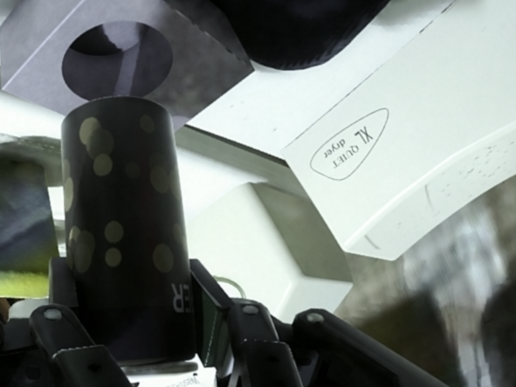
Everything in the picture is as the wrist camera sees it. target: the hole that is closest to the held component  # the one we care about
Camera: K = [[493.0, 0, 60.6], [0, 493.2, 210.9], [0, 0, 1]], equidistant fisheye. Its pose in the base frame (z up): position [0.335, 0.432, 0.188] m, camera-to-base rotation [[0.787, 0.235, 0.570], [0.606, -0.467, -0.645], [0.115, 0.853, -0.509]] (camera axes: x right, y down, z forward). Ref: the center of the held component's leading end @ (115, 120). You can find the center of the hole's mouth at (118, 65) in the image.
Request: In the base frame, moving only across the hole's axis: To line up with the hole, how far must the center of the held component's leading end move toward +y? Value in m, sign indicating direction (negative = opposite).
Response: 0.0050

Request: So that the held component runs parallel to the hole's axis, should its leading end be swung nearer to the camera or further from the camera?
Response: further

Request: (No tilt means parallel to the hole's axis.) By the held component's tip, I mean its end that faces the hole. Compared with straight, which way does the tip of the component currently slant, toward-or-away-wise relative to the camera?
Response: Toward the camera

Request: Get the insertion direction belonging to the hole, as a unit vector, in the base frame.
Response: [0.00, 0.00, -1.00]

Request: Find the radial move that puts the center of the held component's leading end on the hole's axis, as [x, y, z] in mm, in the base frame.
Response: [4.0, 5.0, 0.0]

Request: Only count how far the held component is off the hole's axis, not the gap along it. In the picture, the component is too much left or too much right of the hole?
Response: Too much left

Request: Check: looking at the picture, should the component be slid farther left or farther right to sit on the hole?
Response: Farther right

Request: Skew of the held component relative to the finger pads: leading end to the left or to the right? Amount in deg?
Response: 4° left

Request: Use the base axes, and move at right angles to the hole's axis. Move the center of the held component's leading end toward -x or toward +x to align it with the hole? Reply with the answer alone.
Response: +x
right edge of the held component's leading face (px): (169, 112)
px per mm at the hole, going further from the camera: 1.8
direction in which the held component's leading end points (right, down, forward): [-0.06, -0.96, 0.28]
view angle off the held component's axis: 64°
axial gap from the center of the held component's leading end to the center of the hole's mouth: 0.0277 m
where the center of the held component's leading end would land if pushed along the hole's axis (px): (102, 69)
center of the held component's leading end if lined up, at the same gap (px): (132, 116)
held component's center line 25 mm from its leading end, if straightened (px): (128, 176)
